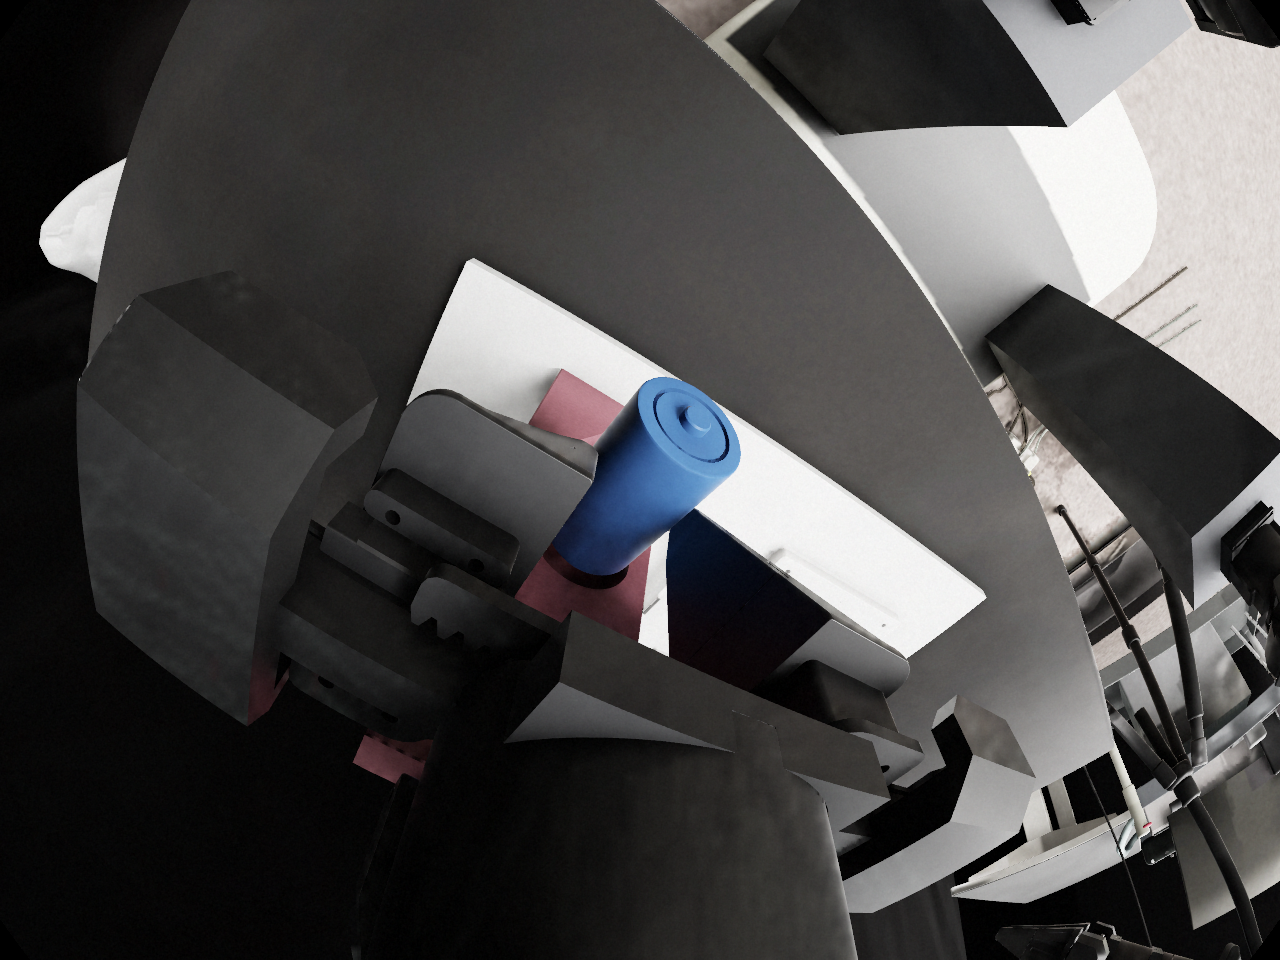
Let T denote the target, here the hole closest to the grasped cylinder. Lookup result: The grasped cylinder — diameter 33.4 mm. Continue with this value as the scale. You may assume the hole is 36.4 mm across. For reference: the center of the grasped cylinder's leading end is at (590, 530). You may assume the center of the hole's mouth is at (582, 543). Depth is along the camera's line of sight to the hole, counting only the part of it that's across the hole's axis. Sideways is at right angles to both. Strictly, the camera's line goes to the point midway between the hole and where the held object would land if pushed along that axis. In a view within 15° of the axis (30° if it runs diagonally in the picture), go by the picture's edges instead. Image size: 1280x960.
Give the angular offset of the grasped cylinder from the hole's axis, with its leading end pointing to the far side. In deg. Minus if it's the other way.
10
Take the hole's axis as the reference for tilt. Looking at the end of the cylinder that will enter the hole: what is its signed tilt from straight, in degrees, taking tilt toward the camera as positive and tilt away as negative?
-10°
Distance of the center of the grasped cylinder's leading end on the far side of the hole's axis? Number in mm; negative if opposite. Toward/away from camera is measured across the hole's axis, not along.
2.8
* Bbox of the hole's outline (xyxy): [532, 501, 629, 589]
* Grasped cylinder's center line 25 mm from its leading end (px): (628, 490)
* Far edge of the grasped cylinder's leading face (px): (613, 502)
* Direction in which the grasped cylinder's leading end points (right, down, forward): [-0.52, 0.54, 0.66]
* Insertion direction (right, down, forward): [-0.54, 0.67, 0.52]
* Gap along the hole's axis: 4.1 mm
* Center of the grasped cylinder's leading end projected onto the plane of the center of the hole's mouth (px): (584, 537)
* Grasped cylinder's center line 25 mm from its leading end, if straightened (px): (630, 480)
